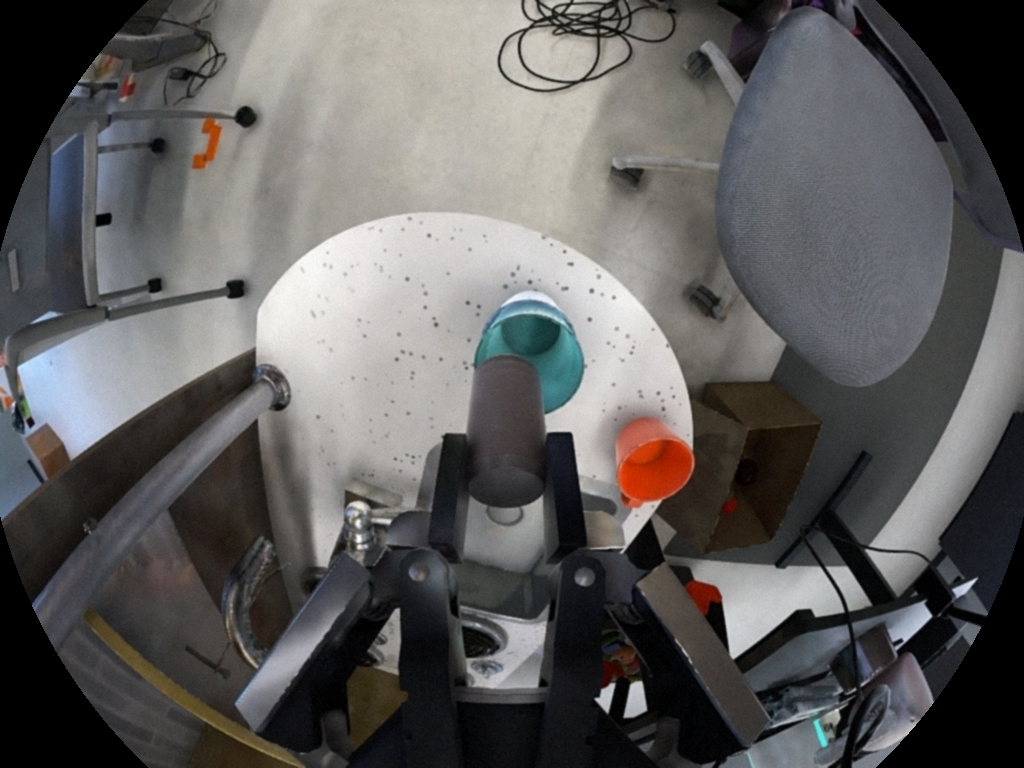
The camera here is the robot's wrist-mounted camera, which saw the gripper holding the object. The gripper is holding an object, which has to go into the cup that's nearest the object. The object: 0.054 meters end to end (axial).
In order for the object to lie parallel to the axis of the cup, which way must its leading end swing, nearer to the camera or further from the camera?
further

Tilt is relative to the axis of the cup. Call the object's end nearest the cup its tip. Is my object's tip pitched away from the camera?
No.

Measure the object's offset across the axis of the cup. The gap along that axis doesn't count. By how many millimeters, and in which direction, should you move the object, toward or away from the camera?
1.4 mm toward the camera

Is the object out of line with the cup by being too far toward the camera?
No

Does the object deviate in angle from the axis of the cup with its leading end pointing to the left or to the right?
left

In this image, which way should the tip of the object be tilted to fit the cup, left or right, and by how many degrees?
Right, 6 degrees

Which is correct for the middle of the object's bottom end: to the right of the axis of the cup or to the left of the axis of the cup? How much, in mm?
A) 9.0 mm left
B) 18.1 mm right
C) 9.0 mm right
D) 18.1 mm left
A

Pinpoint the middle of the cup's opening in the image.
(529, 367)

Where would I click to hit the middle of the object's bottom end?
(506, 376)

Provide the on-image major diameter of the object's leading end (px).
61 px

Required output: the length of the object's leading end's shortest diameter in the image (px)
46 px

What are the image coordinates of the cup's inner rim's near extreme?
(535, 316)

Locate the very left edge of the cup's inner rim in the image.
(476, 361)

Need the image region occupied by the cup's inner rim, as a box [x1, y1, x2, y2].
[476, 317, 581, 413]

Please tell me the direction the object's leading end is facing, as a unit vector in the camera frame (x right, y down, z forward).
[-0.01, -0.66, 0.75]

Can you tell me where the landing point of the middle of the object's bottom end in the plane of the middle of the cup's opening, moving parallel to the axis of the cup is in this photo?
(507, 368)

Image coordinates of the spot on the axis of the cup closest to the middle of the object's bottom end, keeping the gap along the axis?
(528, 376)
